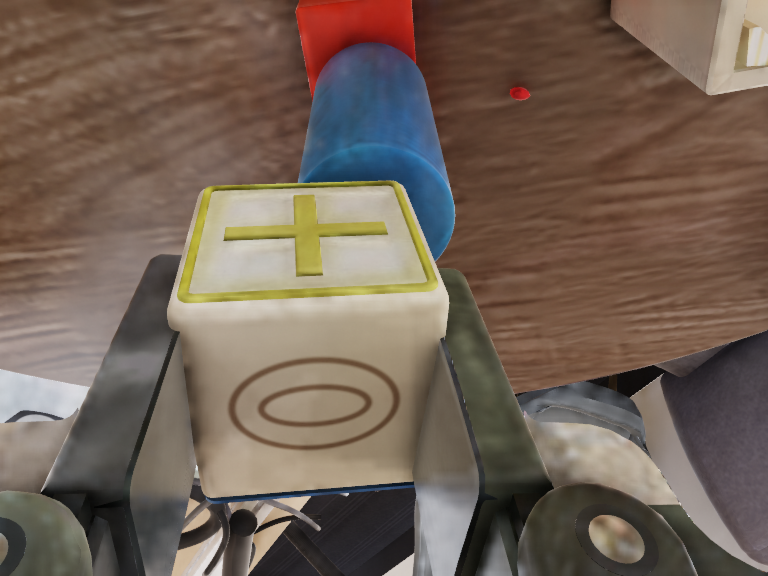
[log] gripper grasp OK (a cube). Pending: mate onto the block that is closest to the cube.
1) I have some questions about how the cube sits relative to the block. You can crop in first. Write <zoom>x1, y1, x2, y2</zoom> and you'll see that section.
<zoom>40, 20, 500, 480</zoom>
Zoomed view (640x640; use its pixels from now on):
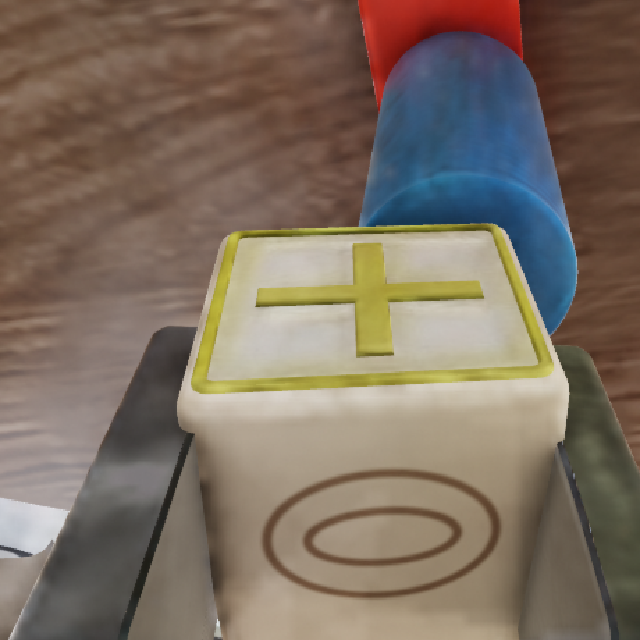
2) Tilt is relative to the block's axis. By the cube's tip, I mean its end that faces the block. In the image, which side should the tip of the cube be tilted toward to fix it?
Right
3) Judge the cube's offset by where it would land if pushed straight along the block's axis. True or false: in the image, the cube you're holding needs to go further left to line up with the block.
False
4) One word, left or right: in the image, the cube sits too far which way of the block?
left
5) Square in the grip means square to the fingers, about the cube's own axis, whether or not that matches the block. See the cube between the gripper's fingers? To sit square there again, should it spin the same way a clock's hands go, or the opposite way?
It should spin the same way as a clock's hands, by 4.7°.
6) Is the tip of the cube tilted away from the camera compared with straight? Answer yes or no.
yes
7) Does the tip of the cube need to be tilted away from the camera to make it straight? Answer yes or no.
no
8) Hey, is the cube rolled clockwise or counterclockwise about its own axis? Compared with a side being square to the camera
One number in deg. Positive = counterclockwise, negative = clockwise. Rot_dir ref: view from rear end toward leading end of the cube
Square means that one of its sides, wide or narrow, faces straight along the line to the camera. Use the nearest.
2.2
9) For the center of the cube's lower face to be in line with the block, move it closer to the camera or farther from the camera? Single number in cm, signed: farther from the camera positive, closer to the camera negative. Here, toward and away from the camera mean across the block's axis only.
0.1
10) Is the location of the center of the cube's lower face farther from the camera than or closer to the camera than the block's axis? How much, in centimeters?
Closer, 0.1 cm
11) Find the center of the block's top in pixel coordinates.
(465, 284)
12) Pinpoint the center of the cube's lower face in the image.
(371, 349)
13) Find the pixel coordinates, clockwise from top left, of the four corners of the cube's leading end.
(219, 220), (507, 218), (494, 452), (253, 462)
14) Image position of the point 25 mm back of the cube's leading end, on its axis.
(371, 495)
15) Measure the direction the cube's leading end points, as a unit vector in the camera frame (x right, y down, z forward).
[-0.11, -0.53, 0.84]
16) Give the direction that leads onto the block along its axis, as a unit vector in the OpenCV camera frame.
[-0.03, -0.62, 0.78]
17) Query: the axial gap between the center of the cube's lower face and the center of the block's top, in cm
1.5 cm
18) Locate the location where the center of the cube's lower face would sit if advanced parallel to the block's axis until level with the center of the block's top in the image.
(380, 276)
